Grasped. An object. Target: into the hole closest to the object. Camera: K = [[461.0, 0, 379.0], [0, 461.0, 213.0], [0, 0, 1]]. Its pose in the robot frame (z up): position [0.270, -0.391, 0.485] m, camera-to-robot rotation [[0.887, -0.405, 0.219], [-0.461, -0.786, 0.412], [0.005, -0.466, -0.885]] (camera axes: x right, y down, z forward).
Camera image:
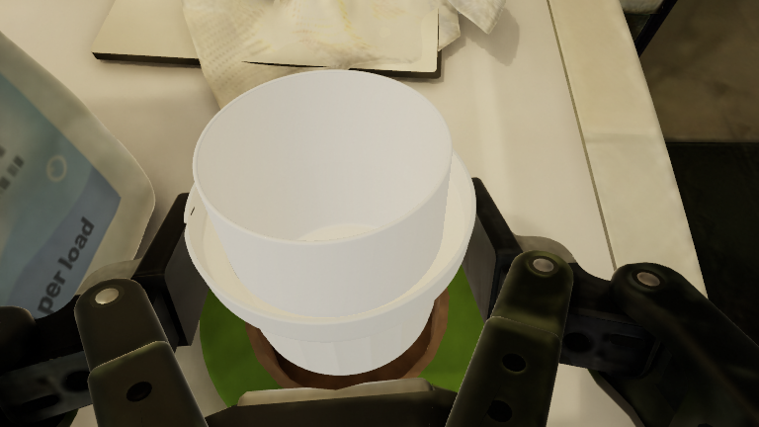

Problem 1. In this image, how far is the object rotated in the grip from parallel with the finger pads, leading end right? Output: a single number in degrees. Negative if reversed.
+2
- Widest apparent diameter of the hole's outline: 188 px
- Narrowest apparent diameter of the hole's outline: 180 px
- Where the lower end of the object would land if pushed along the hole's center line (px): (346, 297)
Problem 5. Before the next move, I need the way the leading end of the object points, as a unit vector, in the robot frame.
[-0.08, -0.20, -0.98]
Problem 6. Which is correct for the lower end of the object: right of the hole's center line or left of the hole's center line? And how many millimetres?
Left, 0.2 mm
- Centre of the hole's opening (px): (347, 297)
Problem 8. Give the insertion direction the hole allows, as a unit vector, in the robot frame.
[0.00, 0.00, -1.00]
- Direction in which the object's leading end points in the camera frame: [0.02, 0.65, 0.76]
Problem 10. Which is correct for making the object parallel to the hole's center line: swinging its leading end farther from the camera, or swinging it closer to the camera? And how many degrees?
Farther, 12°
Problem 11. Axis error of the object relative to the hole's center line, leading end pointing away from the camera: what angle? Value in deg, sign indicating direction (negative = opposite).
-12
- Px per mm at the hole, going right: 2.9
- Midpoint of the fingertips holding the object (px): (334, 200)
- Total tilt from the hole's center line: 13°
